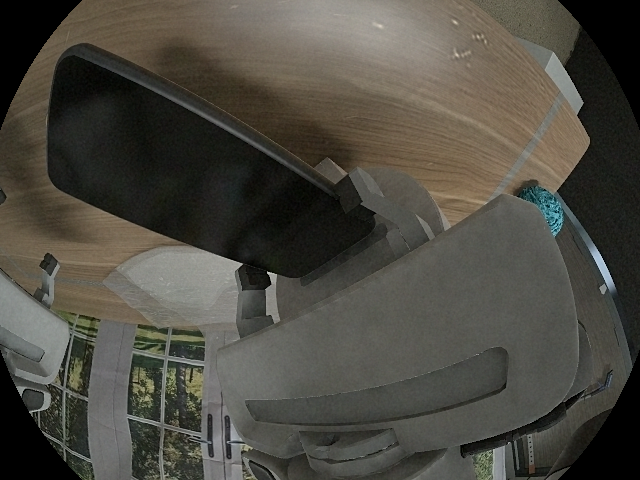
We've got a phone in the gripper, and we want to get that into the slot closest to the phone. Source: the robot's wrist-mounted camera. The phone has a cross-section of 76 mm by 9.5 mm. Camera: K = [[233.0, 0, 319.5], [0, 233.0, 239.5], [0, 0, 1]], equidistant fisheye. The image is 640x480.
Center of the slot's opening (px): (338, 258)
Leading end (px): (335, 252)
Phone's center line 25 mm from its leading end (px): (307, 240)
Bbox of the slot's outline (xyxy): [300, 225, 386, 285]
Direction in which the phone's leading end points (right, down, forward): [0.69, 0.33, 0.64]
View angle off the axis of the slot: 44.9 degrees
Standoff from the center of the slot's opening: 3 mm
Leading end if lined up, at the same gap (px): (336, 257)
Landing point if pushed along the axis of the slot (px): (338, 253)
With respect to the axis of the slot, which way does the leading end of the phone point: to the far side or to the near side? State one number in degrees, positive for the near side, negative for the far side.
-0.8
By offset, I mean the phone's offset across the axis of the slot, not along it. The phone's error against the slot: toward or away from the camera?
Away
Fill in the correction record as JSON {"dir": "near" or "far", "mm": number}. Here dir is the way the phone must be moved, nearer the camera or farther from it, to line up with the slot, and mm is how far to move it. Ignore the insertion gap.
{"dir": "near", "mm": 2}
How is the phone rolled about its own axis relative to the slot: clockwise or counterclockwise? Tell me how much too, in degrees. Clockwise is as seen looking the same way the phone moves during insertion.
0.0 degrees
